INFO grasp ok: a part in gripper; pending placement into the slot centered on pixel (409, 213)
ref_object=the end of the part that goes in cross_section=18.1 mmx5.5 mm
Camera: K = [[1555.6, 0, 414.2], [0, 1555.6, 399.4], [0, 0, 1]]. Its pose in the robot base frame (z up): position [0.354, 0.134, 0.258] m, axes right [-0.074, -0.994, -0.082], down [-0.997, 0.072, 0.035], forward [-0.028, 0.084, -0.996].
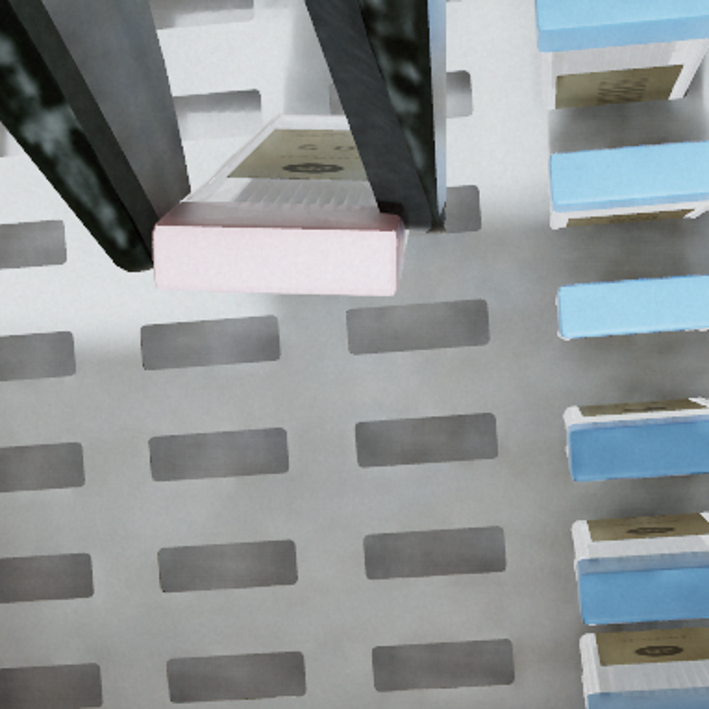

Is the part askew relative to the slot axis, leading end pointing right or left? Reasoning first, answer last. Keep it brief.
Leading end at [348, 137]
50 mm back along its center line: [306, 208]
If it were straight, that would be at [277, 60]
The difference has a component of 25.7 px right
At about 11.3 px/mm, that's 25.7 / 11.3 = 2.3 mm
Its rear end leans asin(2.3 / 50) = 3° that way, so its leading end points left
Answer: left
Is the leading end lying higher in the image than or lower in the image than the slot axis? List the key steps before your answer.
Leading end at [348, 137], slot at [409, 213]
Gap along the axis ≈ 7.0 mm
Pushed straight in, it lands at [355, 145]
Its miss has a component of 68.8 px up in the image
Scale that way ≈ 8.14 px/mm
Offset = 68.8 / 8.14 = 8.5 mm
Answer: higher
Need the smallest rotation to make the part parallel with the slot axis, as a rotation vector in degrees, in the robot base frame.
[-2, 15, 0]
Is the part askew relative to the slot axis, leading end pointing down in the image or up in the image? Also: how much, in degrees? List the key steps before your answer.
Leading end at [348, 137]
50 mm back along its center line: [306, 208]
If it were straight, that would be at [277, 60]
The difference has a component of 145.0 px down in the image
At about 11.48 px/mm, that's 145.0 / 11.48 = 12.6 mm
Its rear end leans asin(12.6 / 50) = 15° that way, so its leading end points up in the image
Answer: up, 15°
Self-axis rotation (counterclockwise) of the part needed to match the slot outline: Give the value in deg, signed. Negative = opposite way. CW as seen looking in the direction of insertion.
6
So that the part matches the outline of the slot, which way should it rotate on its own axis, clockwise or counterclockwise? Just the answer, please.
counterclockwise
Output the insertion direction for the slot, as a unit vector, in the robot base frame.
[0.00, 0.00, -1.00]
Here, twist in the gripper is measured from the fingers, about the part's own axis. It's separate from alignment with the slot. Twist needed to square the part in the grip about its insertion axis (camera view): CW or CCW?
CCW
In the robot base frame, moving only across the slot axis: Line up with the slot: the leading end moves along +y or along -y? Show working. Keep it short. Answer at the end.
Move right ≈ 6.6 mm, along [-0.07, -1.00, 0.00]
Move down in the image ≈ 8.4 mm, along [-1.00, 0.07, 0.00]
y: 6.6 × -1.0 + 8.4 × 0.07 = -6.0 mm
Answer: -y
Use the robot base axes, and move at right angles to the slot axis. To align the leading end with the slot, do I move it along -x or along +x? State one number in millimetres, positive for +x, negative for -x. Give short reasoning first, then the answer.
Move right ≈ 6.6 mm, along [-0.07, -1.00, 0.00]
Move down in the image ≈ 8.4 mm, along [-1.00, 0.07, 0.00]
x: 6.6 × -0.07 + 8.4 × -1.0 = -8.9 mm
Answer: -8.9
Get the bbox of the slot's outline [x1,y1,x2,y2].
[336, 183, 482, 243]
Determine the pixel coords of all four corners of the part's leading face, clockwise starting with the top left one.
[273, 113], [425, 116], [424, 161], [273, 158]
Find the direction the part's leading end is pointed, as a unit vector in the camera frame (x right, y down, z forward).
[0.03, -0.29, 0.96]
